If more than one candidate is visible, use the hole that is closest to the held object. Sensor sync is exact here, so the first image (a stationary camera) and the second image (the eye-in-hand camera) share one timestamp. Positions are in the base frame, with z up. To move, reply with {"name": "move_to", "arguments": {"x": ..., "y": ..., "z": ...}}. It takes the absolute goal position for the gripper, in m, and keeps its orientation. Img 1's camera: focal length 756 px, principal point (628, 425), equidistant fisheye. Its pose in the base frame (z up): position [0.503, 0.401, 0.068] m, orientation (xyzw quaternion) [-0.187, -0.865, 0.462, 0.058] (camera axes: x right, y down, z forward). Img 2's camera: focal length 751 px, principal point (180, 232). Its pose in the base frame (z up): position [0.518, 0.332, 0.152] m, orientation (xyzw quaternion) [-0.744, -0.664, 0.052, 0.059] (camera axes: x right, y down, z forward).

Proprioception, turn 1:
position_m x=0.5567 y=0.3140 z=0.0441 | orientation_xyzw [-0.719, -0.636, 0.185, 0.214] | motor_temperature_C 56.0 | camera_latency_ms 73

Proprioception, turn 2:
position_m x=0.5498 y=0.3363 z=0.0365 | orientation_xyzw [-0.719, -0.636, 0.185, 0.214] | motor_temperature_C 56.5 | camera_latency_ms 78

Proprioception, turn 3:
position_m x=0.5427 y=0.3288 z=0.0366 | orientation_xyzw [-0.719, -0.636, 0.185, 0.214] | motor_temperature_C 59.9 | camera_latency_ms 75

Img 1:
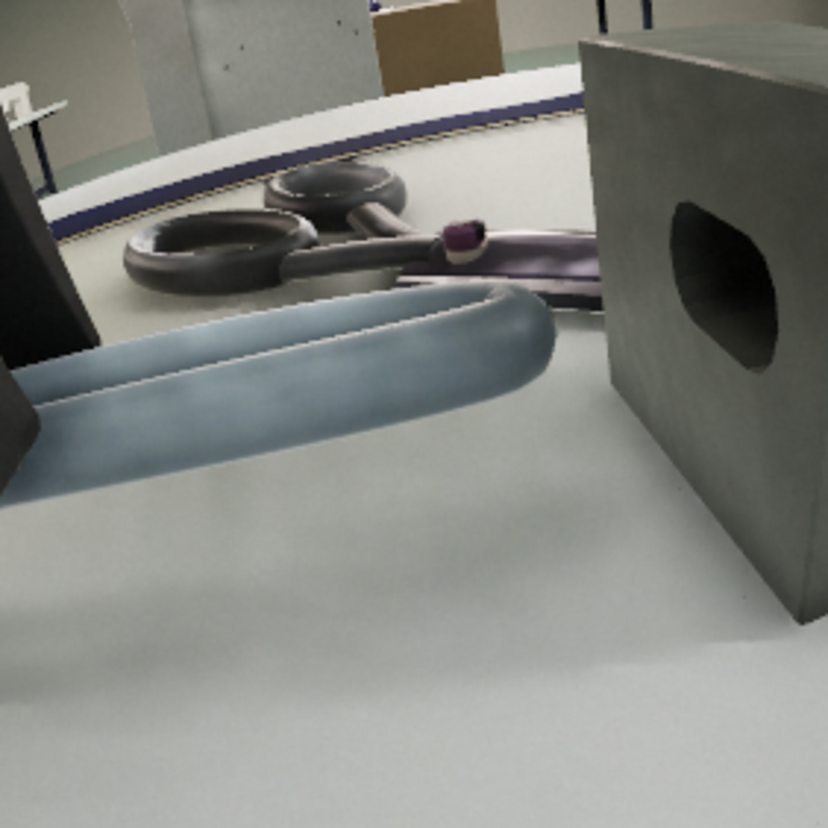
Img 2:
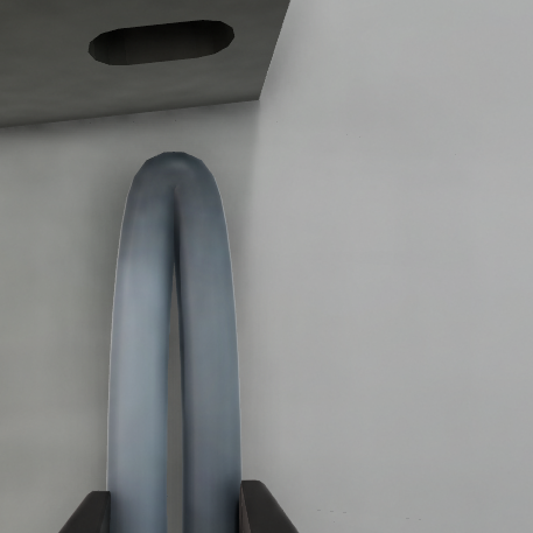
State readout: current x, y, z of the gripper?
x=0.5427 y=0.3288 z=0.0366
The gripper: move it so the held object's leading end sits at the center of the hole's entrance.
{"name": "move_to", "arguments": {"x": 0.5242, "y": 0.3288, "z": 0.0372}}
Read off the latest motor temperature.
59.9 C
